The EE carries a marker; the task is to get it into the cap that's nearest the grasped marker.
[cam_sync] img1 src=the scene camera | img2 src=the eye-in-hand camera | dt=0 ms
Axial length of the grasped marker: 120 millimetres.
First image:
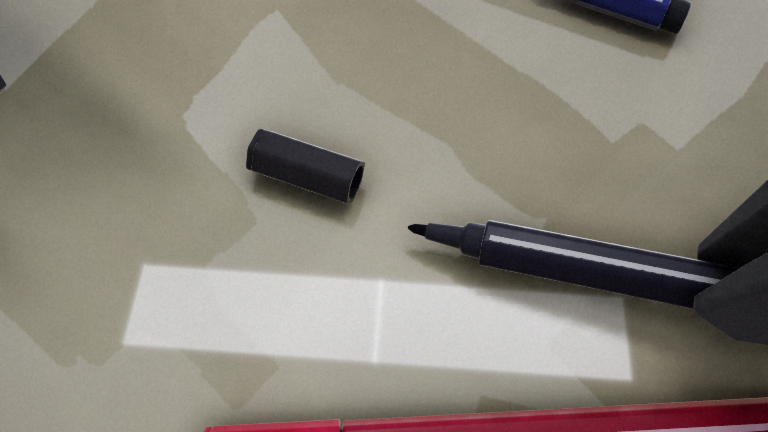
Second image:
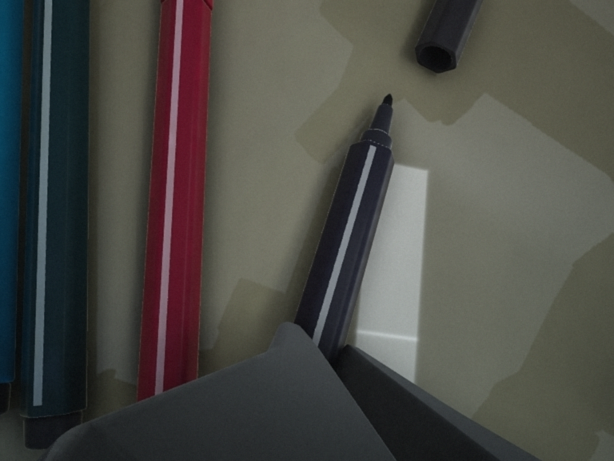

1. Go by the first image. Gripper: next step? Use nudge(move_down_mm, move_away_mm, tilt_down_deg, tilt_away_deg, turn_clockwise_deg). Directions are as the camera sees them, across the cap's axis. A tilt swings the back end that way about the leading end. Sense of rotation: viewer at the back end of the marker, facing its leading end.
nudge(-5.9, 3.5, 8, 3, 0)
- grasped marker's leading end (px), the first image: [407, 227]
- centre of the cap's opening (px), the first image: [356, 182]
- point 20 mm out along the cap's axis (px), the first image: [436, 209]
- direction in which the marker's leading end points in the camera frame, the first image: [-0.96, -0.19, 0.22]
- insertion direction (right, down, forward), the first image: [-0.93, -0.32, 0.18]
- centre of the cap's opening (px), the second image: [435, 58]
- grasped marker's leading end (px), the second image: [390, 93]
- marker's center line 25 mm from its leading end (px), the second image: [364, 181]
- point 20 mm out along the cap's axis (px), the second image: [408, 122]
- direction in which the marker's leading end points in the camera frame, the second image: [0.29, -0.88, 0.38]
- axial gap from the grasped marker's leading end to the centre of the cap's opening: 15.5 mm
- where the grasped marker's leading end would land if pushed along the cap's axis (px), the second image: [411, 44]
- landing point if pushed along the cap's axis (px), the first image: [344, 205]

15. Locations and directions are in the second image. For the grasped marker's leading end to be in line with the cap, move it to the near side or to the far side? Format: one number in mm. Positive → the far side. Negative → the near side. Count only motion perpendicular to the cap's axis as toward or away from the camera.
1.4

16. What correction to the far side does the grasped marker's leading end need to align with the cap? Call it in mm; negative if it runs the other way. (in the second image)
1.4
